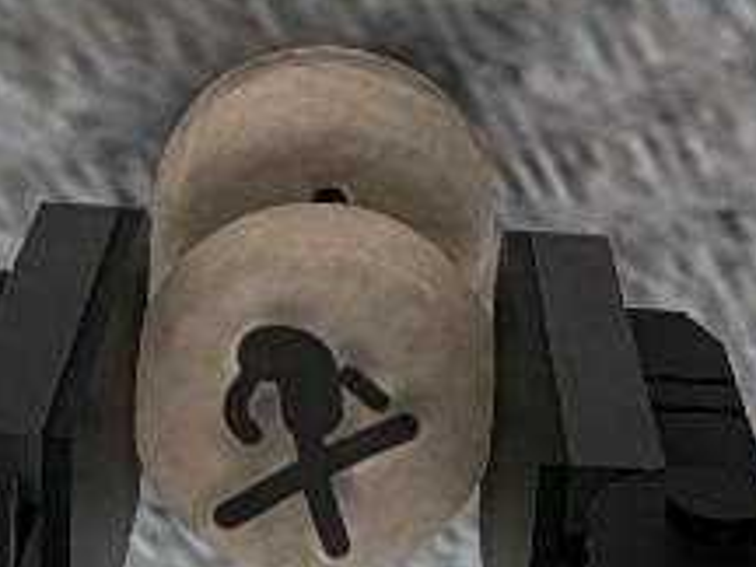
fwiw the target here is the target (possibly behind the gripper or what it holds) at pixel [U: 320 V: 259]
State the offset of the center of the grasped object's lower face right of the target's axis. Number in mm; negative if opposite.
0.4

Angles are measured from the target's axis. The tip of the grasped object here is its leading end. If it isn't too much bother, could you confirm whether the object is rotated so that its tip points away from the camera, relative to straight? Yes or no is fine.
Yes

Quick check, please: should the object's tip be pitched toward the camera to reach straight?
Yes
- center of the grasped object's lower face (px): x=318, y=358
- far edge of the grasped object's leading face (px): x=306, y=511
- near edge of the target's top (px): x=330, y=126
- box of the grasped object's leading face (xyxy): [146, 196, 491, 511]
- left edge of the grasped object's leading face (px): x=145, y=344
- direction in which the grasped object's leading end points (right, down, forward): [-0.01, -0.38, 0.92]
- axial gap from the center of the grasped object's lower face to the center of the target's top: 10.3 mm
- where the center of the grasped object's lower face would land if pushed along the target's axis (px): x=325, y=263
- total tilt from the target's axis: 18°
